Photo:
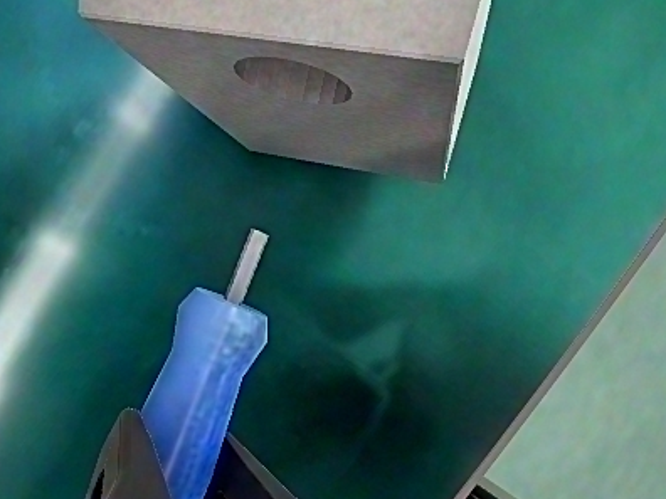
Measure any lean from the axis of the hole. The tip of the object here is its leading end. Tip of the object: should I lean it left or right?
Left.

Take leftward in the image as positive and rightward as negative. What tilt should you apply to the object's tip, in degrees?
10°

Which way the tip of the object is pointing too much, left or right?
It points too much to the right.
